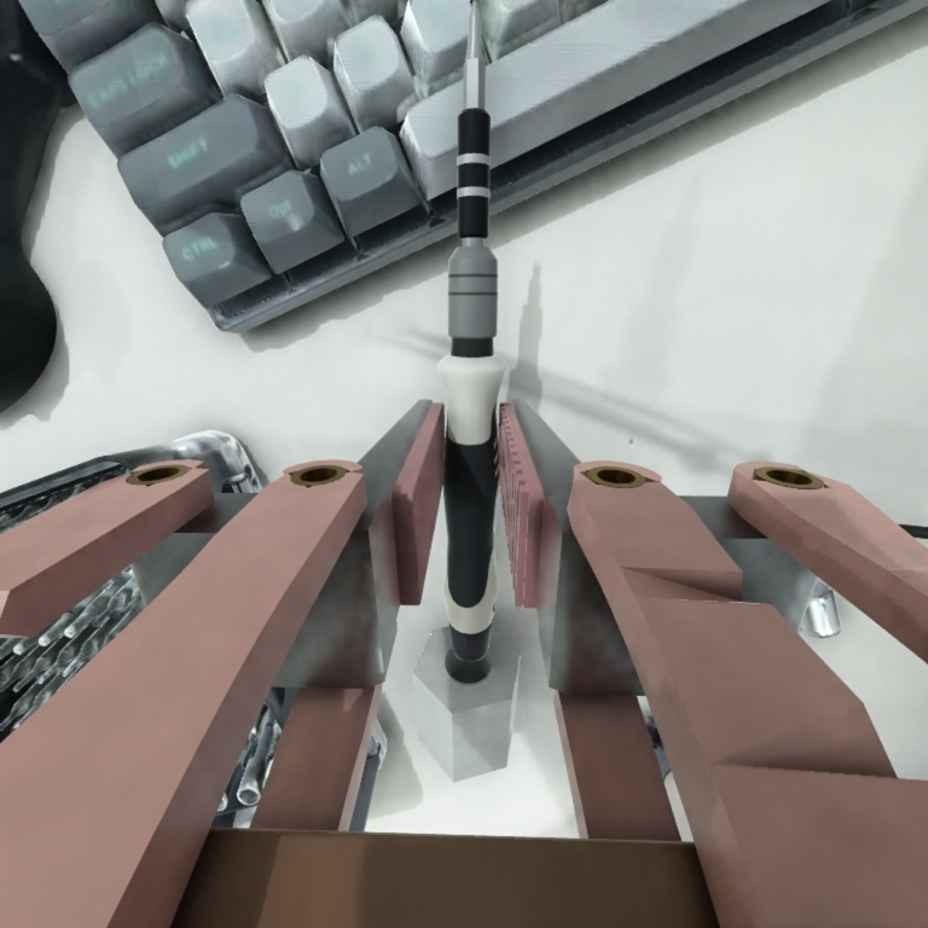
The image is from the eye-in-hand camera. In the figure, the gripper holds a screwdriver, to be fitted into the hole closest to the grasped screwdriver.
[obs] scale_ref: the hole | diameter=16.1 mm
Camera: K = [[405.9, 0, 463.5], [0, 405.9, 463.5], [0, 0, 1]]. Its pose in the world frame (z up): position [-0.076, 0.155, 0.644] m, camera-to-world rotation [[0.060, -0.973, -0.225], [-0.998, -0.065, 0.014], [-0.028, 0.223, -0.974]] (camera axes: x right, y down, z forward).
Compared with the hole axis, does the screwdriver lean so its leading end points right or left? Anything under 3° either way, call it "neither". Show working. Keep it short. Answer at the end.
Leading end at (470, 652)
50 mm back along its center line: (471, 518)
If it were straight, that would be at (471, 524)
The difference has a component of 0.1 px right
At about 3.65 px/mm, that's 0.1 / 3.65 = 0.0 mm
Its tail end leans asin(0.0 / 50) = 0° that way
So: neither
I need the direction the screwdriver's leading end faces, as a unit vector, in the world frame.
[-0.98, -0.05, -0.17]
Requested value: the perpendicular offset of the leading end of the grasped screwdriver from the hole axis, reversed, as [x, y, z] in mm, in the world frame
[0.1, 0.5, -0.5]
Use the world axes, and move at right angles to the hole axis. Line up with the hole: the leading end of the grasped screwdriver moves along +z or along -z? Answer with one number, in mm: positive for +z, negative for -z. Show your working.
Move right ≈ -0.5 mm, along [0.06, -1.00, -0.01]
Move to the far side ≈ 0.5 mm, along [0.23, 0.02, -0.97]
z: -0.5 × -0.01 + 0.5 × -0.97 = -0.5 mm
So: -0.5
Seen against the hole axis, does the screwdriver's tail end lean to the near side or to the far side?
far side
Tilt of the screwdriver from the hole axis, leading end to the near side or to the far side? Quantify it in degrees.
near side, 4°
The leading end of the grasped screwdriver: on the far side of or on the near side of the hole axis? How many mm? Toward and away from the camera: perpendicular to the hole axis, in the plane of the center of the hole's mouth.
near side, 0.5 mm
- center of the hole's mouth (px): (468, 661)
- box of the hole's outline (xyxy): [444, 641, 492, 683]
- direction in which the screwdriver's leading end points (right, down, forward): [0.00, 0.92, 0.38]
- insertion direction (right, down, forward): [0.00, 0.90, 0.44]
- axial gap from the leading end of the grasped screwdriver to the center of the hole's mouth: 4.8 mm
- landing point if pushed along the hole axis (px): (470, 662)
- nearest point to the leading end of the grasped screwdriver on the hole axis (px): (468, 651)
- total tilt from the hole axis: 4°
